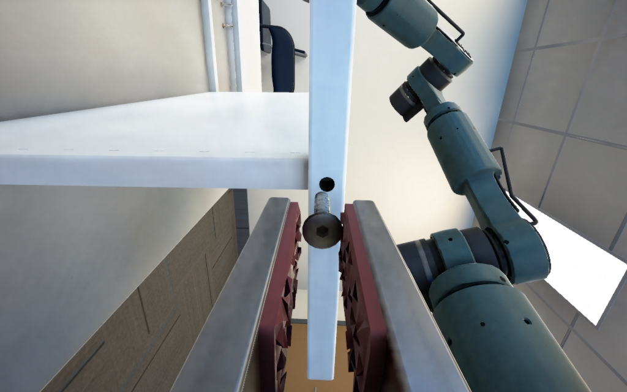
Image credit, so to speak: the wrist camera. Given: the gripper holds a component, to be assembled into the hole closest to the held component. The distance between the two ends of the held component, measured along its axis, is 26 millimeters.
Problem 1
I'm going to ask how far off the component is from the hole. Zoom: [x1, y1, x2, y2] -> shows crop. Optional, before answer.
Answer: [250, 120, 390, 260]
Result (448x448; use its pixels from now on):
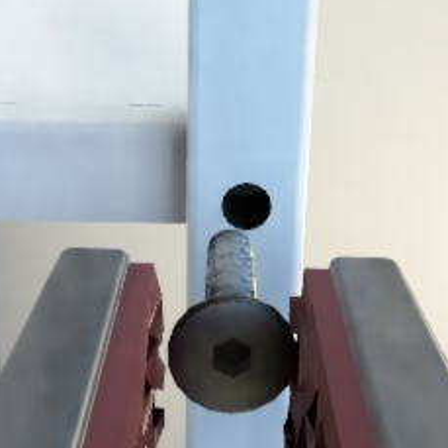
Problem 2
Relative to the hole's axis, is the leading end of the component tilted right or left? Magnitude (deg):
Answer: 1 deg left
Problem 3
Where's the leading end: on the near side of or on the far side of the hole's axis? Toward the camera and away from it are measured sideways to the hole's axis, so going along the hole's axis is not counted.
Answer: near side
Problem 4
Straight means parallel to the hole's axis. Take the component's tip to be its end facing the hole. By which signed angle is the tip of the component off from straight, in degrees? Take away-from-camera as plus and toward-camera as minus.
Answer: +4°
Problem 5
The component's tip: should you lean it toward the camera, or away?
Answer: toward
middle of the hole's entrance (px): (246, 206)
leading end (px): (230, 248)
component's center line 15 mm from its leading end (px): (231, 304)
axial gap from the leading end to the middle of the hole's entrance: 20.0 mm
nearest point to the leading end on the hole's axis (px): (248, 273)
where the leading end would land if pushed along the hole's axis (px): (231, 185)
